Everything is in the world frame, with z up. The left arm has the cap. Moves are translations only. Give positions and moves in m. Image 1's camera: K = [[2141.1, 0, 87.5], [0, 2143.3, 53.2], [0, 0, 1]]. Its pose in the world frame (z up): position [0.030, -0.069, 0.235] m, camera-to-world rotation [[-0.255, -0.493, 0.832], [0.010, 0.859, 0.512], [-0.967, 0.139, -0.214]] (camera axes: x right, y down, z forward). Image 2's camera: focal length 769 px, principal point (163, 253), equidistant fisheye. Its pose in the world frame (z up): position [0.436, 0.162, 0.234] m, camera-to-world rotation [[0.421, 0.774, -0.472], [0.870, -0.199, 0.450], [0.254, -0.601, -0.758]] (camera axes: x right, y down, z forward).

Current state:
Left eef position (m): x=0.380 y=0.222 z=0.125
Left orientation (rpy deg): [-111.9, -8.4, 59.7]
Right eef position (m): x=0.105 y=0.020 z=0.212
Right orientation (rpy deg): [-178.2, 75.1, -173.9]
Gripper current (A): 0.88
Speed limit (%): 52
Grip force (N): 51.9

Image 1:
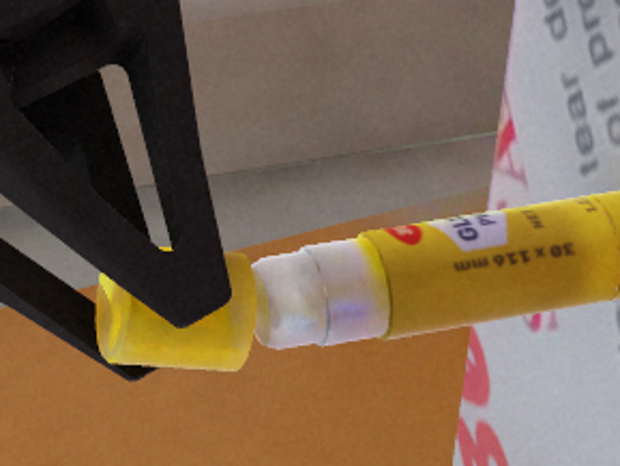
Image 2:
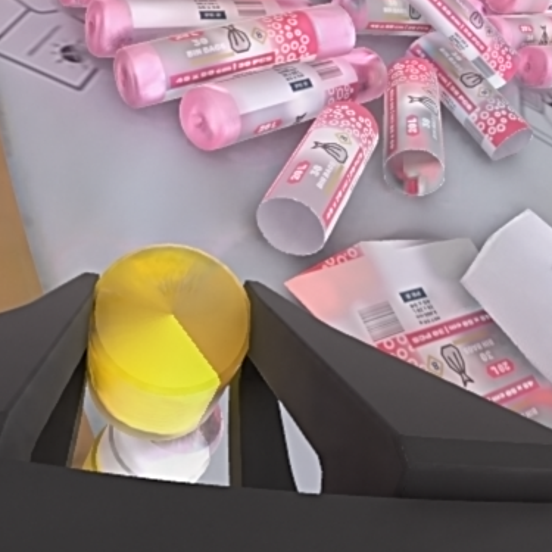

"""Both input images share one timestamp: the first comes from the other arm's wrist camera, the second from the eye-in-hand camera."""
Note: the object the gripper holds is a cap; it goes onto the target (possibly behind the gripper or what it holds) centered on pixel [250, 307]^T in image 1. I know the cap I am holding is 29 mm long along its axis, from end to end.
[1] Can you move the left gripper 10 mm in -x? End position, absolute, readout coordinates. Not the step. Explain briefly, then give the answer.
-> Now at x=0.380 y=0.222 z=0.125
Move by x=-0.010 y=0.000 z=0.000
x: 0.380 - 0.010 = 0.370
y: 0.222 + 0.000 = 0.222
z: 0.125 + 0.000 = 0.125
Answer: x=0.370 y=0.222 z=0.125
